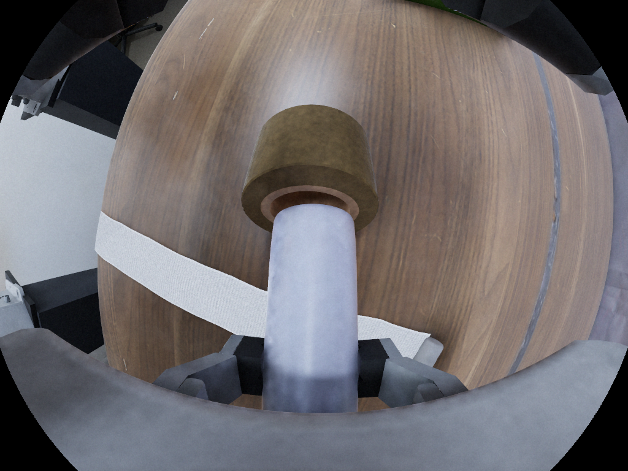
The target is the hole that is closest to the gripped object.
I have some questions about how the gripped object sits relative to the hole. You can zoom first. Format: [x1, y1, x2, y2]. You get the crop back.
[170, 121, 520, 471]
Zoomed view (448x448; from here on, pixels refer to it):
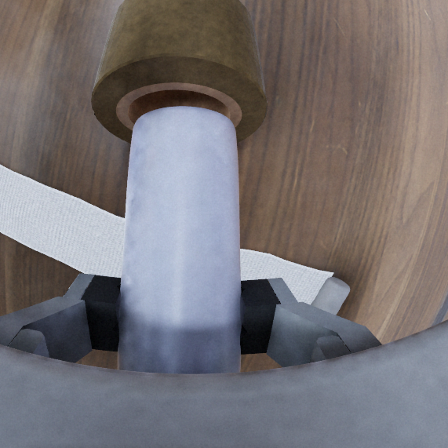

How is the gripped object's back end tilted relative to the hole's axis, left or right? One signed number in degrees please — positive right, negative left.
0.7

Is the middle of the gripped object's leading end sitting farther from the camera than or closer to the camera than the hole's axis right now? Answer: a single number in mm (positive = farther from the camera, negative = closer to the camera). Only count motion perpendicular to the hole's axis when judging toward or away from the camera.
1

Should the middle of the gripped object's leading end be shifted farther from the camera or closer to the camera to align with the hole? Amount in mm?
1 mm closer

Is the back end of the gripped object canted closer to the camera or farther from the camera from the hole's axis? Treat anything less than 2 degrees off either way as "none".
none

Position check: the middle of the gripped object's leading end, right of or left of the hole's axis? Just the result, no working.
Right

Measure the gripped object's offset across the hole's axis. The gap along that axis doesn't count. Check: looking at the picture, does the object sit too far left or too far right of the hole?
Too far right
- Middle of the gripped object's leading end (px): [184, 128]
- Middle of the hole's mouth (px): [178, 116]
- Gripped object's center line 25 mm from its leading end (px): [182, 199]
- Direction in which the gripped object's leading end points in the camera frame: [0.02, -0.90, 0.43]
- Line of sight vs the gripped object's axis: 60.8 degrees
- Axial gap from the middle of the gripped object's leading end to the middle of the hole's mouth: 4 mm
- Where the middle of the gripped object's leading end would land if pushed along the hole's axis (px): [184, 117]
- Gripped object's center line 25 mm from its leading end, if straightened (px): [181, 198]
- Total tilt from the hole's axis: 1.0 degrees
